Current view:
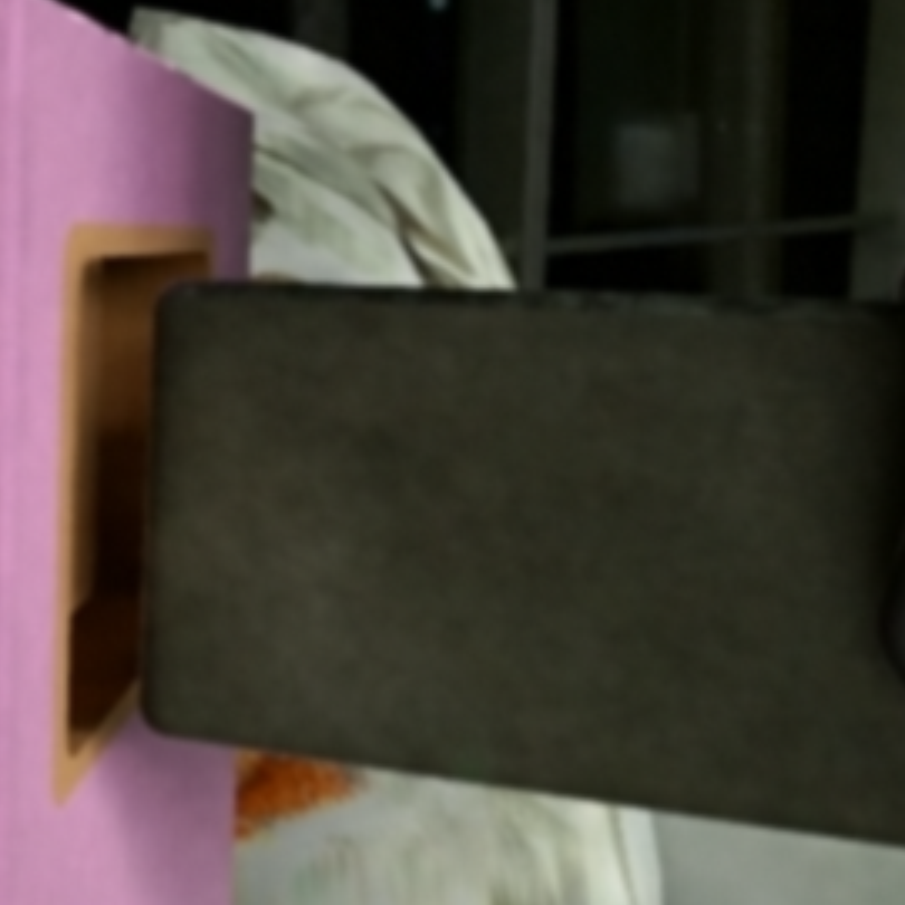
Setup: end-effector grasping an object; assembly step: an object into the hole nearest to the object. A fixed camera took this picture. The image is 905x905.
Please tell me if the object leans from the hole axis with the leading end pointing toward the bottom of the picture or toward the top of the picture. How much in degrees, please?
Up, 1.2°
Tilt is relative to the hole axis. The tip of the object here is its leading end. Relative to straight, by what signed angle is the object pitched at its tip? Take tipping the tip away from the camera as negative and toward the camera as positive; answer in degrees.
-9.2°
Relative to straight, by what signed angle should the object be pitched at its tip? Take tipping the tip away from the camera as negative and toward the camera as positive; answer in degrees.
+9.2°
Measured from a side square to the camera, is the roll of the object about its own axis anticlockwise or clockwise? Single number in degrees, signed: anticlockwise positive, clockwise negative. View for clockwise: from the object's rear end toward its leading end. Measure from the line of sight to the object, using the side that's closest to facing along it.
7.0
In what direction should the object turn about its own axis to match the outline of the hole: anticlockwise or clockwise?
Anticlockwise
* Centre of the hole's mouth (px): (150, 462)
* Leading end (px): (242, 476)
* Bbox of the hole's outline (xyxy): [65, 250, 210, 769]
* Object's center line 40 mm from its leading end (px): (759, 518)
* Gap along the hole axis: 7.8 mm
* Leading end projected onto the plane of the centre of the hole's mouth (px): (150, 470)
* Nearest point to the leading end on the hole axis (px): (242, 468)
